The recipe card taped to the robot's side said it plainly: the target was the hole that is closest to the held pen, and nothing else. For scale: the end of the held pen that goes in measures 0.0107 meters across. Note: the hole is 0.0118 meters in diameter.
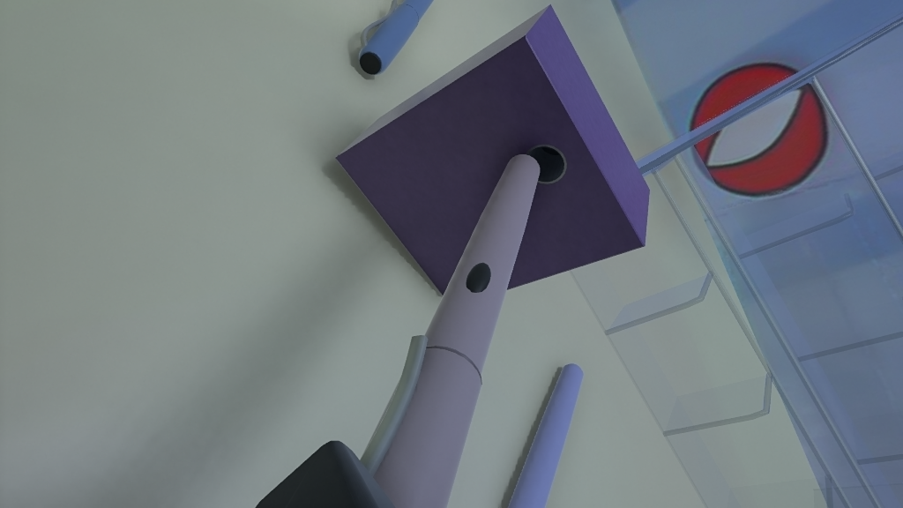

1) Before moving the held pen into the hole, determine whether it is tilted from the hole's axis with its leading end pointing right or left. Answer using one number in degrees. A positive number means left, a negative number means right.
+2
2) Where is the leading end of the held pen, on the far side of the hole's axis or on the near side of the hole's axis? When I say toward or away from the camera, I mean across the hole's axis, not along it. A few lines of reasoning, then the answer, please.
Leading end at x=524, y=167, hole at x=544, y=164
Gap along the axis ≈ 2.9 mm
Pushed straight in, it lands at x=526, y=162
Its miss has a component of 5.3 px to the far side
Scale that way ≈ 2.93 px/mm
Offset = 5.3 / 2.93 = 1.8 mm
=> Far side
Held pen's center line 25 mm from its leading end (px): x=509, y=207
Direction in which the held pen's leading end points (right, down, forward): [0.27, -0.56, 0.79]
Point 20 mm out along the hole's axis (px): x=530, y=197
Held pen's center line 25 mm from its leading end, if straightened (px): x=503, y=210
